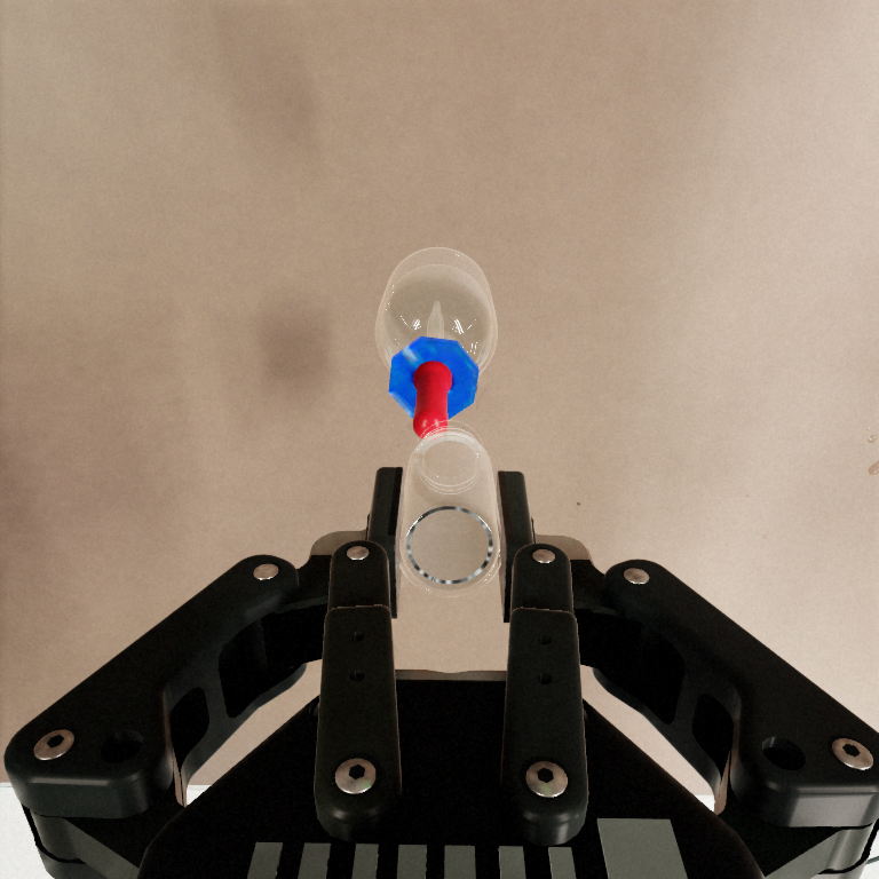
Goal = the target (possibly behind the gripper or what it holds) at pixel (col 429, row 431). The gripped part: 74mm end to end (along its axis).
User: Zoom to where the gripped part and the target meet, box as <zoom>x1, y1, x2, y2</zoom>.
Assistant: <zoom>390, 380, 520, 510</zoom>
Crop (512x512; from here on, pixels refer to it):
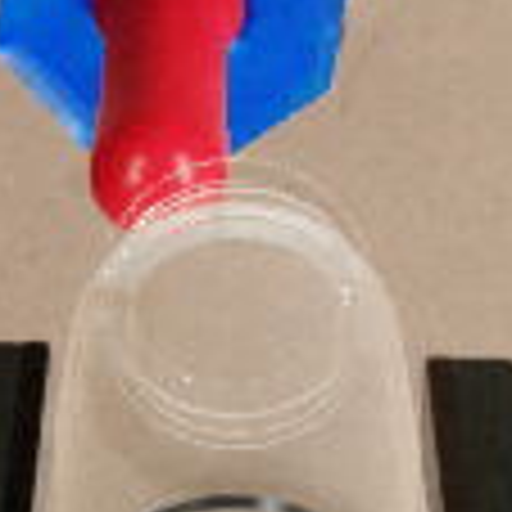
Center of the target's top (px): [156, 201]
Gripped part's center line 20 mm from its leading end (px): [235, 365]
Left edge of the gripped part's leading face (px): [100, 279]
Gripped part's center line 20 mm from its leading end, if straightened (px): [234, 413]
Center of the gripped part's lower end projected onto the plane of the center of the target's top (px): [235, 219]
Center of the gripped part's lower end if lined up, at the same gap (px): [153, 265]
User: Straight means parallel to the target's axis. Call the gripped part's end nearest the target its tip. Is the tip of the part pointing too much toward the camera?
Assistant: No
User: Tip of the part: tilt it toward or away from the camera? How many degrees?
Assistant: Toward, 12°
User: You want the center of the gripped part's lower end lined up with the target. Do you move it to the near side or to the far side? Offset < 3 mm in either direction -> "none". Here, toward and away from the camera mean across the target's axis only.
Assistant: none
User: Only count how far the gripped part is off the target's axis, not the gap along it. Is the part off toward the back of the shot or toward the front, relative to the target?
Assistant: Toward the back
